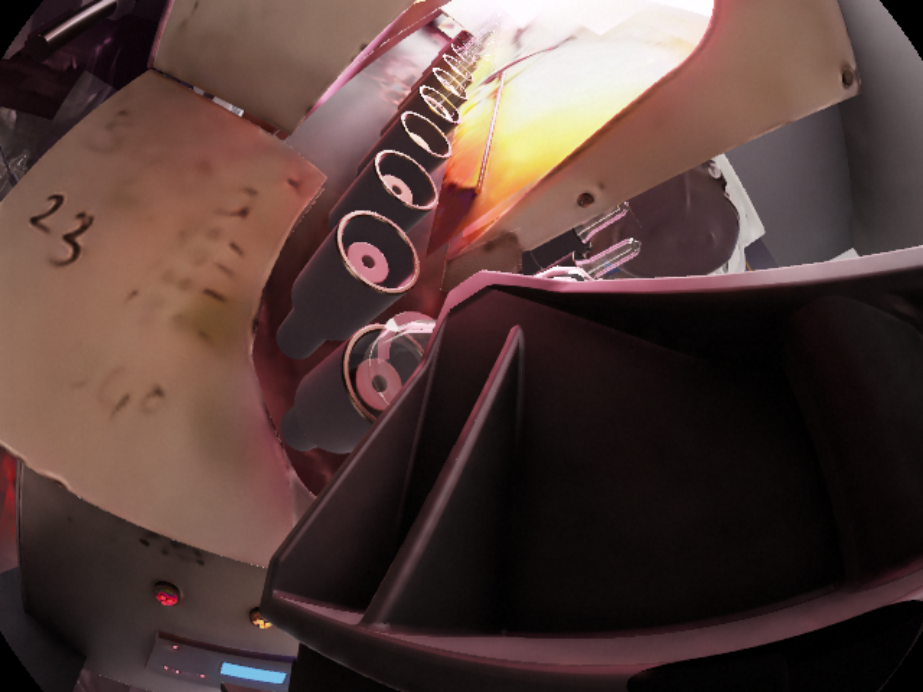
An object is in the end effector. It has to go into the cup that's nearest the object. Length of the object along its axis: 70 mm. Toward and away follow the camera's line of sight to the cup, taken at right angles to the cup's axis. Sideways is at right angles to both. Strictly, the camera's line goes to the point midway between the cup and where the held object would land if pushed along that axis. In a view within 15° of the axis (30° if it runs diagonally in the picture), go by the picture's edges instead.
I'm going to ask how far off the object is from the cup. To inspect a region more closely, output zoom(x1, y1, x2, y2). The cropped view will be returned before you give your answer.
zoom(280, 310, 470, 500)
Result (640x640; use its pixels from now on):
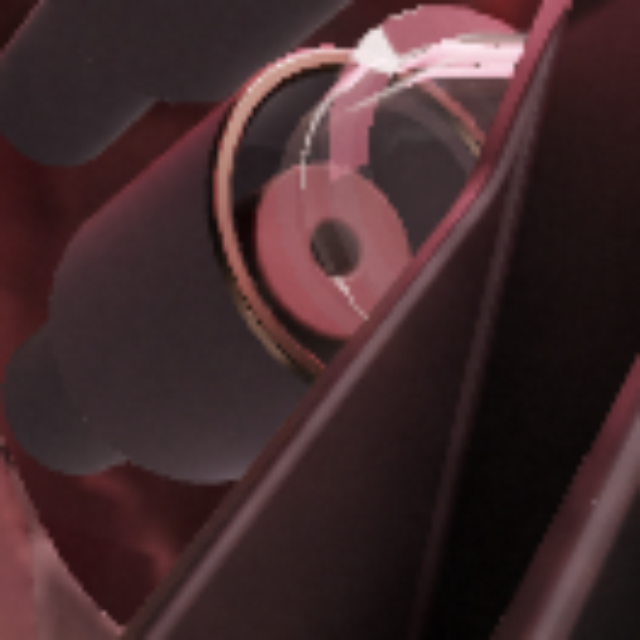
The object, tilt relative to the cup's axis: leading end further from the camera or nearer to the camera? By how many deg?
Further, 2 deg
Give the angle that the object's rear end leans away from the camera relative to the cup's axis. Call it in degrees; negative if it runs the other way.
-2
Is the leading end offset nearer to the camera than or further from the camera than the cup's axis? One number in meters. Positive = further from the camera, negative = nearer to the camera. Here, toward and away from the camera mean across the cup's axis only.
-0.0052
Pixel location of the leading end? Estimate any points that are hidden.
(392, 217)
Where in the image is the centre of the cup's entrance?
(383, 222)
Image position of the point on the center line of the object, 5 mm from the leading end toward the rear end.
(424, 203)
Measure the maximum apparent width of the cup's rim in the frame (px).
337 px
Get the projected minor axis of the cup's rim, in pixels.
257 px
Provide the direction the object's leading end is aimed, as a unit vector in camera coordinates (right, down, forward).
[-0.70, 0.30, 0.65]
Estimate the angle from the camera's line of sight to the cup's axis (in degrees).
40 deg
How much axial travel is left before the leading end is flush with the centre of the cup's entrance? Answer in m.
0.0077 m
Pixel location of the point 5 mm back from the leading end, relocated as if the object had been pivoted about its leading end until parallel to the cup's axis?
(423, 199)
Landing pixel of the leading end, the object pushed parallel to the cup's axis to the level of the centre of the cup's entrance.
(348, 242)
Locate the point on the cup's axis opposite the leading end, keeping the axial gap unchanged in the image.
(428, 197)
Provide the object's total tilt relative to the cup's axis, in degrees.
4 deg
